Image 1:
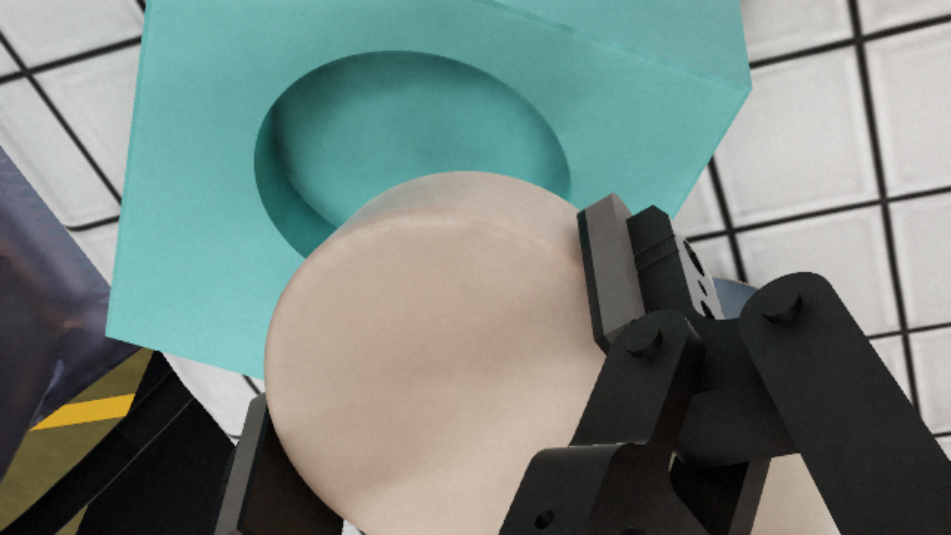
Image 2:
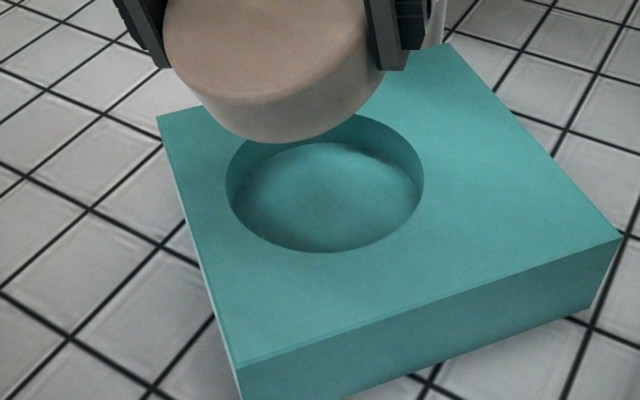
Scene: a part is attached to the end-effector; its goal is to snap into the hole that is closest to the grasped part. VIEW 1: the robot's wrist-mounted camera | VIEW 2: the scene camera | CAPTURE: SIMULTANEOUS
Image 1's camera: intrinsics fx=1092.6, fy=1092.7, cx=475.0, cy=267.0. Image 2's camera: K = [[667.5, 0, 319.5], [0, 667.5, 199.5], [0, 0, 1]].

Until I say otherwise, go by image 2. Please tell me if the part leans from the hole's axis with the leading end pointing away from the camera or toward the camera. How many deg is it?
Away, 19°

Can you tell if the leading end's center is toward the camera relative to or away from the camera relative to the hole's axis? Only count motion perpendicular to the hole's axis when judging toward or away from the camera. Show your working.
Image 2: leading end at (292, 52), hole at (324, 175)
Image 1: leading end at (474, 338), hole at (411, 189)
Let g be the gap along the axis, d the offset away from image 2's camera, and s the offset to the right in image 2
s ≈ -7.8 mm
In image 2 it looks 38.5 mm out along the axis: 0.71 g + 0.71 d + 0.02 s = 38.5
In image 1 it looks 17.4 mm across the axis (right is positive): 0.92 d - 0.4 s = 17.4
Solving: g = 38.9 mm, d = 15.5 mm
=> Away

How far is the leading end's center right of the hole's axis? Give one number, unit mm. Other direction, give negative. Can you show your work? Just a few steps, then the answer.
Leading end at (292, 52), hole at (324, 175)
Gap along the axis ≈ 39.2 mm
Pushed straight in, it lands at (299, 145)
Its miss has a component of 22.6 px left
Scale that way ≈ 2.88 px/mm
Offset = 22.6 / 2.88 = 7.8 mm
=> -7.8

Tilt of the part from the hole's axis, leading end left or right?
Right

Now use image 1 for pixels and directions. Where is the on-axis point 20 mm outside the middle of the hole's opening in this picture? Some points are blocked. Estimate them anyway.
(397, 252)

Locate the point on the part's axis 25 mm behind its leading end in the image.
(445, 396)

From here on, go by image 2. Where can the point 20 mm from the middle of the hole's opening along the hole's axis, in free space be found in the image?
(322, 130)

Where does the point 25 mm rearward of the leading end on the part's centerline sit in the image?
(264, 1)

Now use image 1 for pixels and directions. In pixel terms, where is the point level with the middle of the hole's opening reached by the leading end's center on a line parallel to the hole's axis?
(492, 203)

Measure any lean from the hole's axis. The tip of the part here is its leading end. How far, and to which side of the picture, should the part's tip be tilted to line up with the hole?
9° to the left
